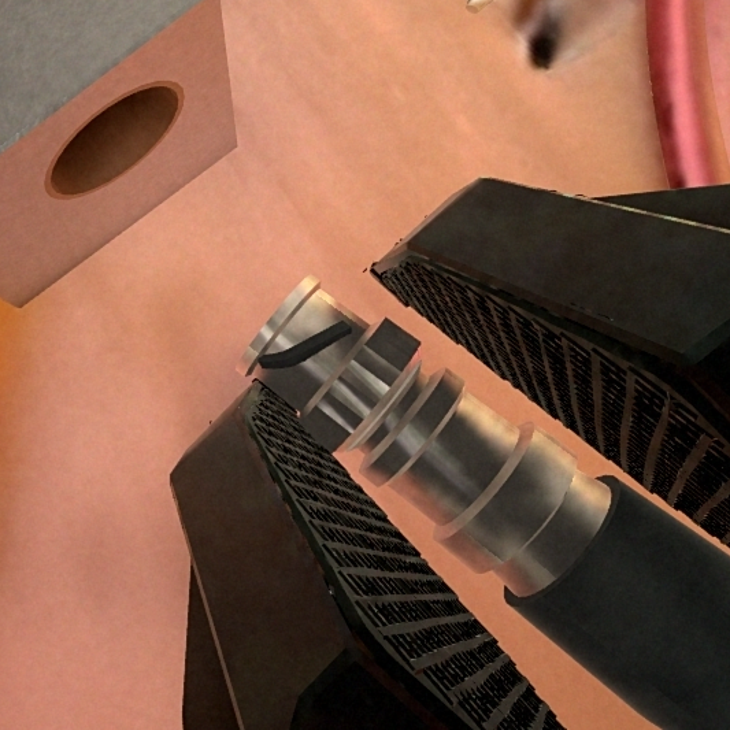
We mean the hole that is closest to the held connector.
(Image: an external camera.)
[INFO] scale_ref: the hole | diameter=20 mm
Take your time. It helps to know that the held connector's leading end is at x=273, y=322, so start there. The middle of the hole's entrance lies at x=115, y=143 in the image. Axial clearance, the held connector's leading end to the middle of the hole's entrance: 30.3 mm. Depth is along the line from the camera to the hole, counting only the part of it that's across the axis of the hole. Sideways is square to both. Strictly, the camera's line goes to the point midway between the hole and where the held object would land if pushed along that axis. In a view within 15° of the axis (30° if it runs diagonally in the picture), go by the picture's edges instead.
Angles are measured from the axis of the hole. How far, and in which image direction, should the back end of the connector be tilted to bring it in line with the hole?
14.3° to the left

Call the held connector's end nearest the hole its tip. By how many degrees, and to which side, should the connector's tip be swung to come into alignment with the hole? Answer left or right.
14.3 degrees, right

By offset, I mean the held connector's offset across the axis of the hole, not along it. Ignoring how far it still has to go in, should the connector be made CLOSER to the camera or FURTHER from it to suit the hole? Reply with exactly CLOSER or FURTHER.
FURTHER

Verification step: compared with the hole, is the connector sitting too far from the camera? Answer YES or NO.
NO

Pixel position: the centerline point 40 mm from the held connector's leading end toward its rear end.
x=658, y=615

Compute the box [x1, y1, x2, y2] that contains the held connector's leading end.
[235, 274, 311, 369]

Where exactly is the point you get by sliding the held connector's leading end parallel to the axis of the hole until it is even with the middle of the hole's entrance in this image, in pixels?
x=111, y=122

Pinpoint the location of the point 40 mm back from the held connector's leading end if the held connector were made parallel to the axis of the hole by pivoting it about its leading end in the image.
x=575, y=693
